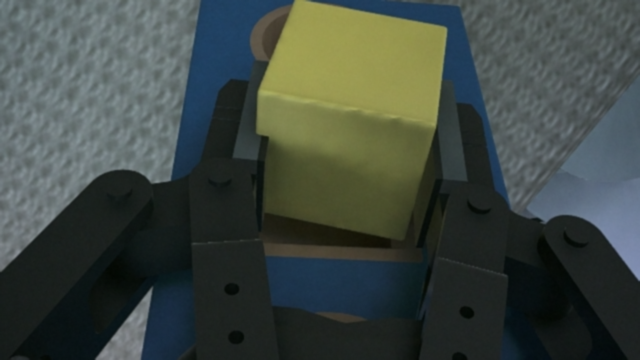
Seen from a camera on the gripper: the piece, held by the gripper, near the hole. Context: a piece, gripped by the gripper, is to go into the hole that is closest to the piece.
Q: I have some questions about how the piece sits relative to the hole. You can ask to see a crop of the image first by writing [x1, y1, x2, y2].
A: [200, 0, 500, 300]
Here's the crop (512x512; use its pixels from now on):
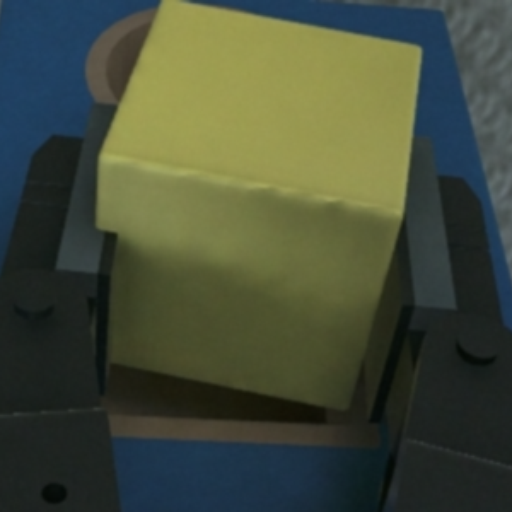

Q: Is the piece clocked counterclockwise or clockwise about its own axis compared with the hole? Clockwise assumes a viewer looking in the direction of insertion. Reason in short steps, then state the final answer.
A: Across its leading end, its midline runs from [119, 272] to [361, 321]
Matched to the hole, that would run from [116, 290] to [361, 302]
So it's rolled about 12° clockwise
Final answer: Clockwise

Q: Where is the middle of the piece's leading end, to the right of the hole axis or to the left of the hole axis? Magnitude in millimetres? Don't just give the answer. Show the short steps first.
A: Leading end at [239, 296], hole at [216, 318]
Gap along the axis ≈ 2.6 mm
Pushed straight in, it lands at [237, 308]
Its miss has a component of 19.1 px right
Scale that way ≈ 6.79 px/mm
Offset = 19.1 / 6.79 = 2.8 mm
Final answer: Right, 2.8 mm

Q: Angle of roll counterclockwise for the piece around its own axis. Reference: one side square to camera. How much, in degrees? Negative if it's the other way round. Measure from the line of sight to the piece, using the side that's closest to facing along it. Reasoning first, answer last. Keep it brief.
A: Across its leading end, its midline runs from [119, 272] to [361, 321]
Square to the camera, that would run from [118, 276] to [361, 316]
So it's rolled about 3° clockwise
Final answer: -3

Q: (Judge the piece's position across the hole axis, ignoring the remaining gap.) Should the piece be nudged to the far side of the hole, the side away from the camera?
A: No

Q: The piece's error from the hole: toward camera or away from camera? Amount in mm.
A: Away from camera, 2.7 mm.

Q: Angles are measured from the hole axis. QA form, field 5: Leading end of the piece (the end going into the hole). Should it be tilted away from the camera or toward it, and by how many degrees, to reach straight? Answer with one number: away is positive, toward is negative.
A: 2°

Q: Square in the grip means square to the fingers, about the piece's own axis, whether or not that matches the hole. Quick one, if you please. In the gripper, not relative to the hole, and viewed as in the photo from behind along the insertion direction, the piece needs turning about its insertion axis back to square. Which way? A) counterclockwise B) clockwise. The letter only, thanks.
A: A

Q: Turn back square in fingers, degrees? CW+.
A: -8°

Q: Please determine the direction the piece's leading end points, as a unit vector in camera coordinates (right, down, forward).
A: [-0.09, 0.69, 0.72]

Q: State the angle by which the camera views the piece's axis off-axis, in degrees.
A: 45 deg

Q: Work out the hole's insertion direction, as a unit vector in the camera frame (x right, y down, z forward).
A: [-0.10, 0.67, 0.74]

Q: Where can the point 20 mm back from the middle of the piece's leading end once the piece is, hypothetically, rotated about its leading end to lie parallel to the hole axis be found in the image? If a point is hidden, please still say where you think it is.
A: [257, 195]
